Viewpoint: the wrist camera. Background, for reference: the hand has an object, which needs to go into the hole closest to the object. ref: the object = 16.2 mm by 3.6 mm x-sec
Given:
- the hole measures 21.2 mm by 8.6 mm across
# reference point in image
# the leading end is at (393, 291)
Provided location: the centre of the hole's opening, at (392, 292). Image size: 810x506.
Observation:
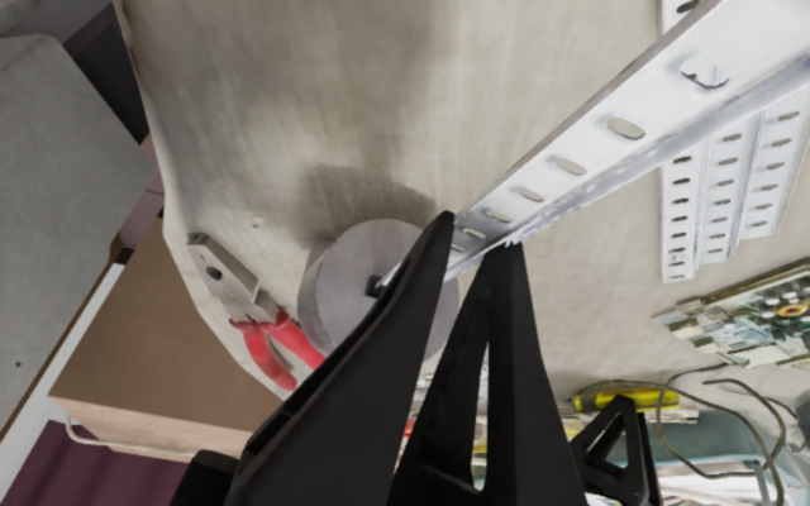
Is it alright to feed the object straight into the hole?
Not yet. Swing the object's tail end 5° toward the bottom of the picture, pivoting on its leading end. Turn it 4° anticlockwise, as seen from its tail end. Then guide it straight in.
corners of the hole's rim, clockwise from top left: (372, 275), (416, 290), (411, 308), (367, 294)
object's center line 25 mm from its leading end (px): (411, 279)
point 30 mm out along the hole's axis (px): (418, 283)
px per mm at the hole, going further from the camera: 2.1
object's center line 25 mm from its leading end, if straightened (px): (414, 284)
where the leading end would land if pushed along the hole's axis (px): (392, 292)
